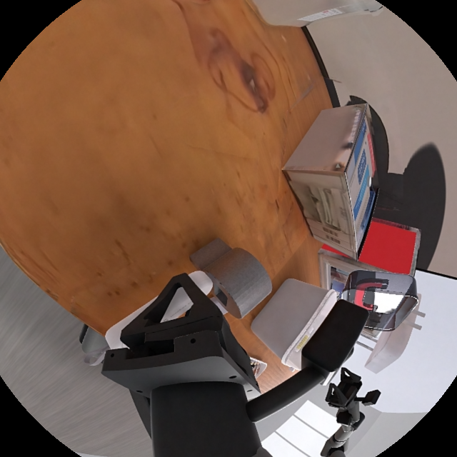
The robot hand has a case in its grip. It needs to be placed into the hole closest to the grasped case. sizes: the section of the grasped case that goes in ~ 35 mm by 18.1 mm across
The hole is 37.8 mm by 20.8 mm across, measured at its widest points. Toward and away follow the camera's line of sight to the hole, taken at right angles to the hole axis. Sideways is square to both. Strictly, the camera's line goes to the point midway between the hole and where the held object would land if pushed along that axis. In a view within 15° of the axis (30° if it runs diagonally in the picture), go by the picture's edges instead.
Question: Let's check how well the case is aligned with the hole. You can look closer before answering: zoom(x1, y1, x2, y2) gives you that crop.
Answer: zoom(140, 220, 250, 330)
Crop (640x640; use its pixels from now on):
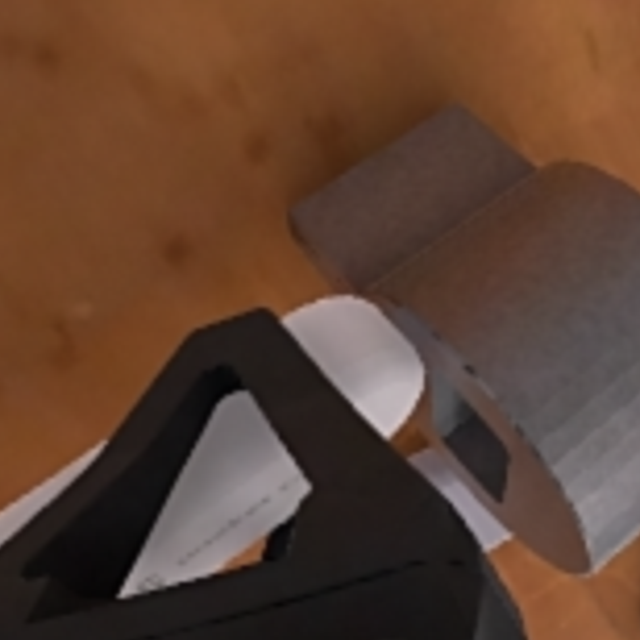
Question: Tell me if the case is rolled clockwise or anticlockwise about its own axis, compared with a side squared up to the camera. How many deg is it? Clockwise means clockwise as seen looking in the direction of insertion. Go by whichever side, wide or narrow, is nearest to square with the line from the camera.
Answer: anticlockwise, 21 degrees
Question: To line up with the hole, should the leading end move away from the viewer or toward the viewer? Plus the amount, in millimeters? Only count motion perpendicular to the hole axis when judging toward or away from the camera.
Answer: Unclear from this view: probably between 9.0 mm away and 24.0 mm away. A closer look or another angle would help.
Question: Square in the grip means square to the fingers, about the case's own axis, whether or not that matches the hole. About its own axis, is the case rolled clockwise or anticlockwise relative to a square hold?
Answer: clockwise
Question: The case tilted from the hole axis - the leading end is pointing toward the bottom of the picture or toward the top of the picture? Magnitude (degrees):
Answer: up, 1 degree
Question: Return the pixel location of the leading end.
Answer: [400, 338]
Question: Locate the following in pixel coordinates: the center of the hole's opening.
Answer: [468, 440]
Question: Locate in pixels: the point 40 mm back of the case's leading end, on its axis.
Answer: [208, 479]
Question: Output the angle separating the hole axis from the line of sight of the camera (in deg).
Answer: 78 degrees
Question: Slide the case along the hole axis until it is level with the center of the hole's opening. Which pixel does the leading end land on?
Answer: [406, 334]
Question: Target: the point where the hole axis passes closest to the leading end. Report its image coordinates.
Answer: [462, 444]
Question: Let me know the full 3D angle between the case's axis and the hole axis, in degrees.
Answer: 2 degrees
